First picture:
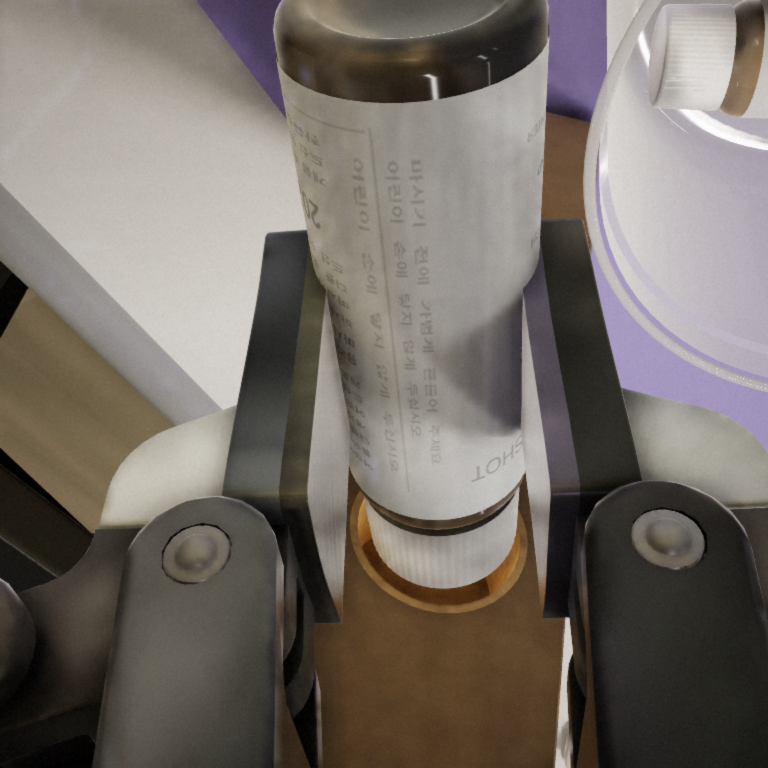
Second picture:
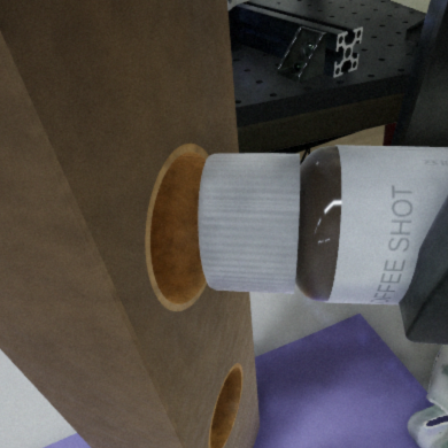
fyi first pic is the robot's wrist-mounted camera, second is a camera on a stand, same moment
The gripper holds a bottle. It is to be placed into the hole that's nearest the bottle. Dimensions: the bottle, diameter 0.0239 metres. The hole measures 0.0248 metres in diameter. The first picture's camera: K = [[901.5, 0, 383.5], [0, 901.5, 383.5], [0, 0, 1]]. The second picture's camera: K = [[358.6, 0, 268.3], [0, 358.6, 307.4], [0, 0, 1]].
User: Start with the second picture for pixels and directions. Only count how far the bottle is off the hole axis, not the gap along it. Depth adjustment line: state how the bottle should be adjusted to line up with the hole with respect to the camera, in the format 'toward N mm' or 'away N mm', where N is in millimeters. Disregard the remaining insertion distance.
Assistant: away 1.5 mm

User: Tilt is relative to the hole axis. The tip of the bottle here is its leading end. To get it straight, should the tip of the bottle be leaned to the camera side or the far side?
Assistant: Lean it 11° to the far side.

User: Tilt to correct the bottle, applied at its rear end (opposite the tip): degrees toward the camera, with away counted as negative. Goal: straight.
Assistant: 11°

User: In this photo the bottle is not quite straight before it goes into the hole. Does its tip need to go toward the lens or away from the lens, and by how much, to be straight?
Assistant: Away from the lens, 11°

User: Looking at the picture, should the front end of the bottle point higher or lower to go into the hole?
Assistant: higher

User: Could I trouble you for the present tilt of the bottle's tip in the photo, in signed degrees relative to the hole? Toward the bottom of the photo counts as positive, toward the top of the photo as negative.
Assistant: +7°

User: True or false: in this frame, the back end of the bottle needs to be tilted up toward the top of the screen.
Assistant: False

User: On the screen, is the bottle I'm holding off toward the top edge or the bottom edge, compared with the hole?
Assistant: top
